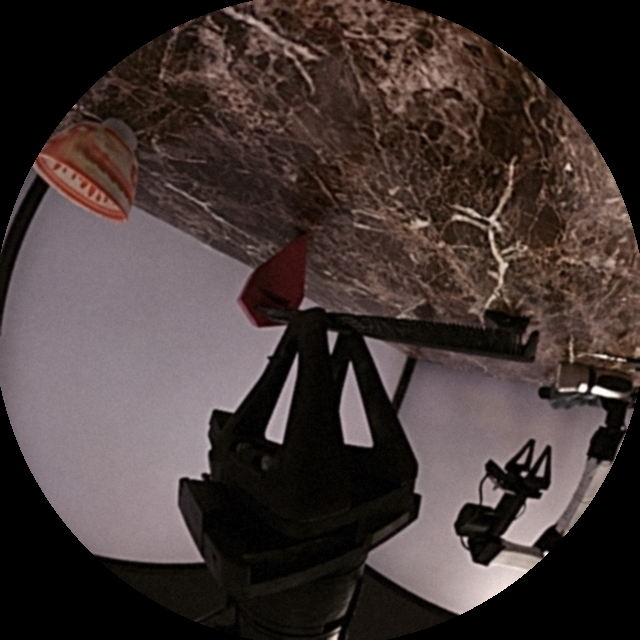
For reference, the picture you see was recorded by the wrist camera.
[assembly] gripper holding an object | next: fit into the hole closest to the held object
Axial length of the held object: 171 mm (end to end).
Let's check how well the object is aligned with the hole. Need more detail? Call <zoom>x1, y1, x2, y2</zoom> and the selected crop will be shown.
<zoom>190, 280, 300, 390</zoom>
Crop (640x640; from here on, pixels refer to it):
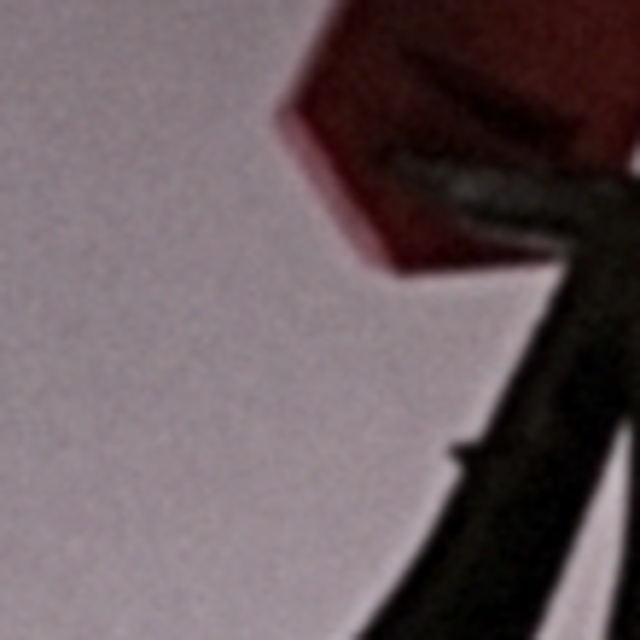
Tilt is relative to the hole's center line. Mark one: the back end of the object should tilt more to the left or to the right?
left
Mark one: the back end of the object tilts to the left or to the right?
right
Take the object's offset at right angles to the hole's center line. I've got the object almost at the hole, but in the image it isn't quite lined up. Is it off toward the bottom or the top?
bottom
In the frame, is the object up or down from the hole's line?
It's down from the line in the frame.
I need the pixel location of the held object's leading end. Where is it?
(434, 193)
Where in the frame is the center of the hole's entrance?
(488, 100)
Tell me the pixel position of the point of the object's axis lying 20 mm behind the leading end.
(494, 199)
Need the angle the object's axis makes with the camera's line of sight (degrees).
22.3
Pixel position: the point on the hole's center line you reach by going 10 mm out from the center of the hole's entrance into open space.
(507, 95)
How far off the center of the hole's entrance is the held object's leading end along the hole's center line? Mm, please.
Hard to tell from this far: roughly 0 to 6 mm. A closer look would help.
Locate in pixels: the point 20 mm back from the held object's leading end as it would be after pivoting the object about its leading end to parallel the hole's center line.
(469, 194)
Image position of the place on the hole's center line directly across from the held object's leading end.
(492, 99)
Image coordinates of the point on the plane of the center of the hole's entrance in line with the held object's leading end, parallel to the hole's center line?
(430, 192)
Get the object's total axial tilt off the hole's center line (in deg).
9.7
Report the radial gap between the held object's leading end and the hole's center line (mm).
16
